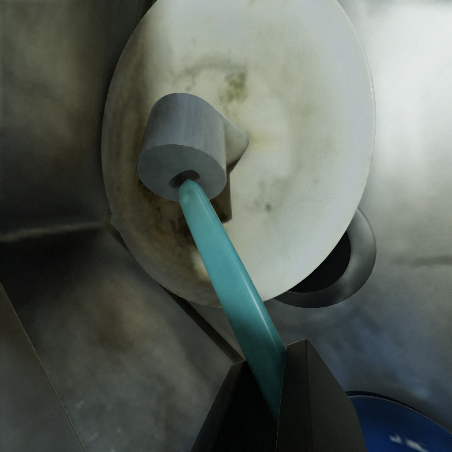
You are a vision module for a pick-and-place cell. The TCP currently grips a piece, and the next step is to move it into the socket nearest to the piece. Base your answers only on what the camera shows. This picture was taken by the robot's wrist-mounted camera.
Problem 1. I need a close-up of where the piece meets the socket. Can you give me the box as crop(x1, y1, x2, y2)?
crop(100, 150, 280, 330)
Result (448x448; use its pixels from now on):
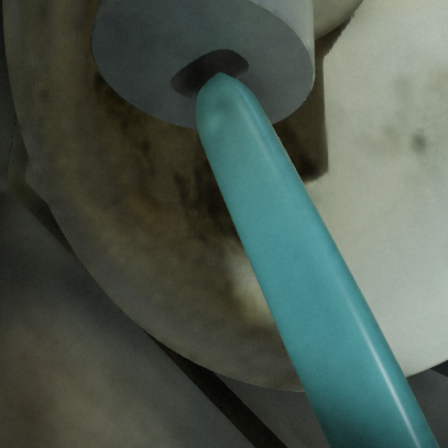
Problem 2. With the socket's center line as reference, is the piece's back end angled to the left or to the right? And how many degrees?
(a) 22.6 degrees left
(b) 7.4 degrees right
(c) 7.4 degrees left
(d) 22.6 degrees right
d
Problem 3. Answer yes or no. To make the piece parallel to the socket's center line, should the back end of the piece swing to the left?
Yes
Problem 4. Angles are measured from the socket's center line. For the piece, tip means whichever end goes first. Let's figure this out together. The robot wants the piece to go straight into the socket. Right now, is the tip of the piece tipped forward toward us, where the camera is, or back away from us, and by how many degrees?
Back away from us, 9.2 degrees.
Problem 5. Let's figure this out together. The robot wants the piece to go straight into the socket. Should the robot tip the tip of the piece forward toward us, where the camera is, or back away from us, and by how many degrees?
Forward toward us, 9.2 degrees.
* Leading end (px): x=211, y=83
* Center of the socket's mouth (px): x=208, y=76
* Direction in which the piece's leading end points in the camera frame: [-0.43, -0.81, 0.40]
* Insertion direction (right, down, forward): [-0.02, -0.91, 0.41]
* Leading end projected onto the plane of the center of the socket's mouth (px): x=212, y=75
